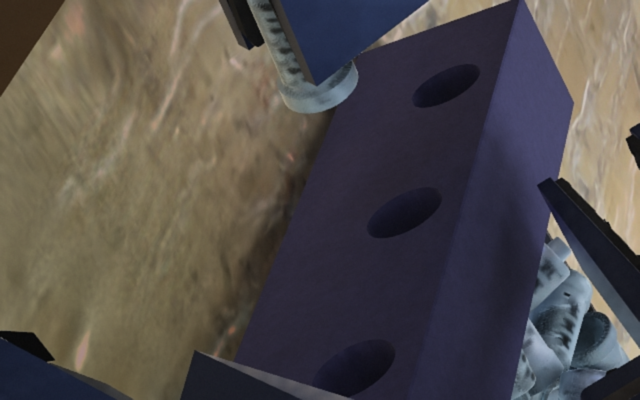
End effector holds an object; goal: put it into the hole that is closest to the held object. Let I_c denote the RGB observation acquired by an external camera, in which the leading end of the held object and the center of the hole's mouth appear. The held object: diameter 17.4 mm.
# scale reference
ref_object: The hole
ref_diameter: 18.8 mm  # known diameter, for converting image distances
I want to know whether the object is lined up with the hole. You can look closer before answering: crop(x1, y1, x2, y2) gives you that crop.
crop(200, 0, 510, 310)
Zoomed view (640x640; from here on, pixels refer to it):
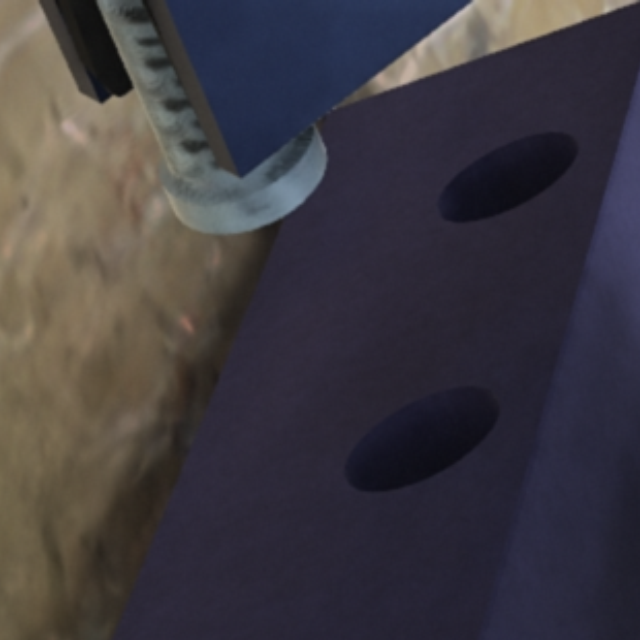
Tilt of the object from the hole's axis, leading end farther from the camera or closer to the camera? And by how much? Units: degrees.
14 degrees farther
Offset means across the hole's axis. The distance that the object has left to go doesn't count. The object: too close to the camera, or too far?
Too far
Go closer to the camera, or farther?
Closer.
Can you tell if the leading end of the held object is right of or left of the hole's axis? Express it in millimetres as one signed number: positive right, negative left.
-3
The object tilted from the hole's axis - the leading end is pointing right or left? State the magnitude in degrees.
4 degrees left
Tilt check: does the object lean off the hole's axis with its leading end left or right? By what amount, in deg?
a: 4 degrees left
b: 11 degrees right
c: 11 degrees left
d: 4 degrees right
a
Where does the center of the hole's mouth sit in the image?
[421, 438]
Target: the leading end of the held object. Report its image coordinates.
[250, 181]
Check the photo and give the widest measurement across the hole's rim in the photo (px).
173
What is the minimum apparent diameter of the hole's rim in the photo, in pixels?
74
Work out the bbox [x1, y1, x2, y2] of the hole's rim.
[344, 387, 500, 491]
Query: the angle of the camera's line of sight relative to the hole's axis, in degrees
64
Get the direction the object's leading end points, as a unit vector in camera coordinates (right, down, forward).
[0.33, 0.71, 0.62]
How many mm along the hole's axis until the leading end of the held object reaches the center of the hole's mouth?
33 mm
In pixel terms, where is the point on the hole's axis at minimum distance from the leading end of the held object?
[286, 190]
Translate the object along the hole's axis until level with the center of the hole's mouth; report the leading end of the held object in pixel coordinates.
[385, 427]
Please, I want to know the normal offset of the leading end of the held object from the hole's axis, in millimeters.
8
